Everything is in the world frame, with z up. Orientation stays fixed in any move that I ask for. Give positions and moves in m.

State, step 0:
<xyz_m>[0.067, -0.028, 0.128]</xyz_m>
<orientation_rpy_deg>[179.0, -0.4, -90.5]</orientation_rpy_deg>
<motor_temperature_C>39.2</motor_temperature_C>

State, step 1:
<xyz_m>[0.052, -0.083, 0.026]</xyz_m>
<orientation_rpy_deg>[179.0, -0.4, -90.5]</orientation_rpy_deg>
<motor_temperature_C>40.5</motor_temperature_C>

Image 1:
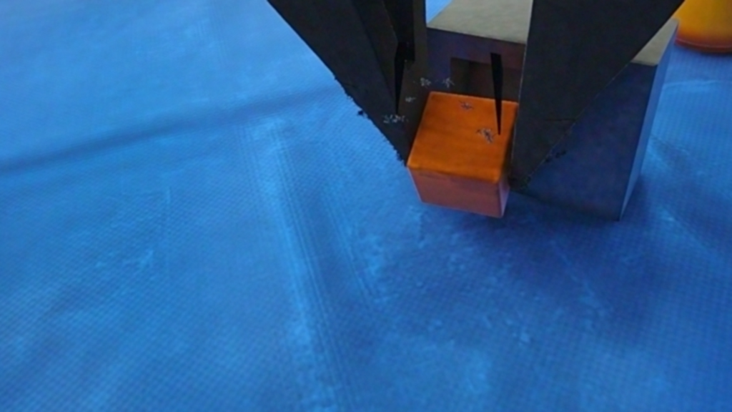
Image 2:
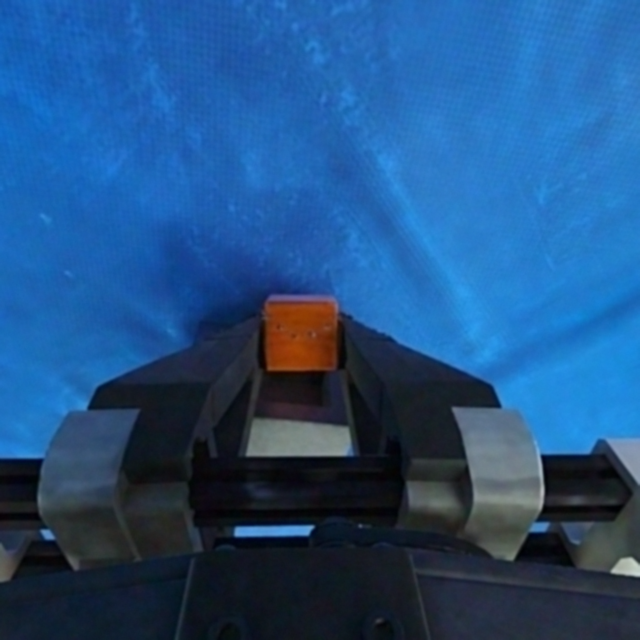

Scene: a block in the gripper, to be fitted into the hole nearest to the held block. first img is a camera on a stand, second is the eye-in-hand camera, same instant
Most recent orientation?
[179.0, -0.4, -90.5]
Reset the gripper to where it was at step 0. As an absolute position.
[0.067, -0.028, 0.128]
